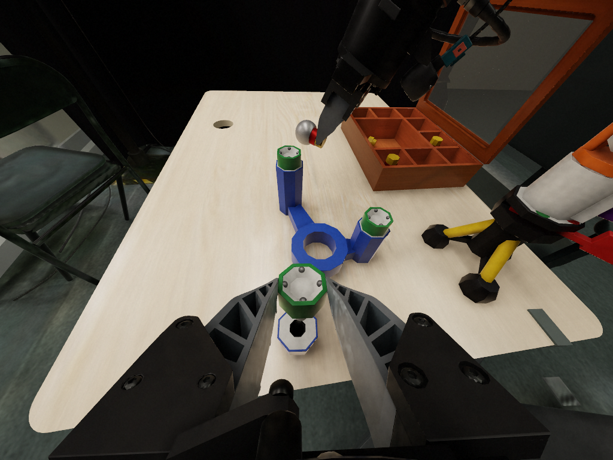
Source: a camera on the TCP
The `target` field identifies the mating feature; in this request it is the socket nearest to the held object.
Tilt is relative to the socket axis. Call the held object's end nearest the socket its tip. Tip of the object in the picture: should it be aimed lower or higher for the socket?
higher
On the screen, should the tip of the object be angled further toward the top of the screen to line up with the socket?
Yes
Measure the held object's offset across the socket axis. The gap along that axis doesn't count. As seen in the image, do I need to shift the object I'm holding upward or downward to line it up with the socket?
downward
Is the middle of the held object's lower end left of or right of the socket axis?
right
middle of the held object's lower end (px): (300, 315)
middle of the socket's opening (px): (297, 328)
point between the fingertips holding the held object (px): (302, 288)
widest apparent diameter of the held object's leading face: 13 px
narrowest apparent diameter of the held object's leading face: 13 px
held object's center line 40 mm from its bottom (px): (302, 286)
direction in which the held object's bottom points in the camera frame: [-0.04, 0.75, 0.66]
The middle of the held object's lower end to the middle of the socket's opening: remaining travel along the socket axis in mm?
Can't tell exactly from nearly end-on: roughly 18 to 39 mm. A look from the side would settle it.
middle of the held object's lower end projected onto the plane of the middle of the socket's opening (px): (299, 323)
